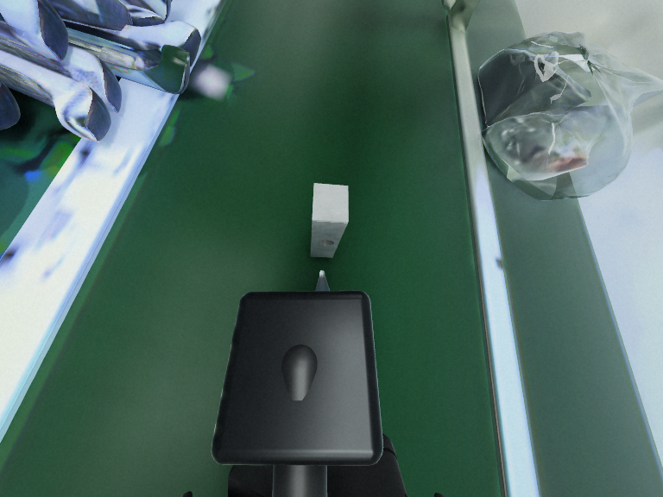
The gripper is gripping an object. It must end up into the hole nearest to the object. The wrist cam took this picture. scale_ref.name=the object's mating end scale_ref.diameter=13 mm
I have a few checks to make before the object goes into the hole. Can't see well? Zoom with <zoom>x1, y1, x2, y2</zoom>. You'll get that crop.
<zoom>260, 210, 360, 310</zoom>
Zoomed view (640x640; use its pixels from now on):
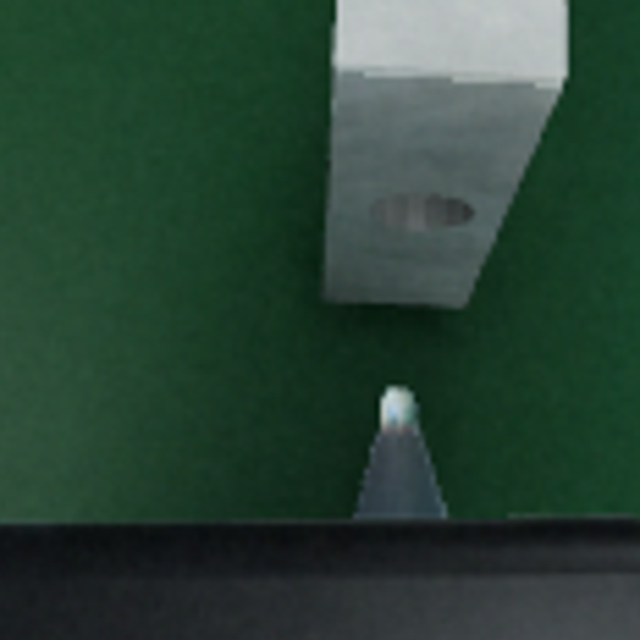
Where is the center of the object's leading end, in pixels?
(398, 389)
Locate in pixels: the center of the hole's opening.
(420, 212)
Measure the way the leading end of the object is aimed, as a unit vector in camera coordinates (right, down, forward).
[-0.02, -0.99, 0.15]
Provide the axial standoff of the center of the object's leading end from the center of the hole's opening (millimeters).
23.7 mm
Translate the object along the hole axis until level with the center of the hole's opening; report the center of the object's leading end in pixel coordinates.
(403, 213)
